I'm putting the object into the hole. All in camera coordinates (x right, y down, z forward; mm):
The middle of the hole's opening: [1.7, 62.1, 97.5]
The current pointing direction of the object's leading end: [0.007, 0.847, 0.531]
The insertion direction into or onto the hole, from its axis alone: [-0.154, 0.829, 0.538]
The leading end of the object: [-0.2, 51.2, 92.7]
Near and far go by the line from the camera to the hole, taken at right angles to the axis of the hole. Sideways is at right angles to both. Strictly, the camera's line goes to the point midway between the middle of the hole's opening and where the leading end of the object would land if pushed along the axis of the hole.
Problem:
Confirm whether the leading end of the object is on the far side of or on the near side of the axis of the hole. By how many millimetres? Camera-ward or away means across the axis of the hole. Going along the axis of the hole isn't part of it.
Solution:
0.6 mm to the far side
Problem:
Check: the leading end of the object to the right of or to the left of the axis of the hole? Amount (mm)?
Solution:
4.1 mm left
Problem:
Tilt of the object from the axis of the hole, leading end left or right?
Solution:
Right
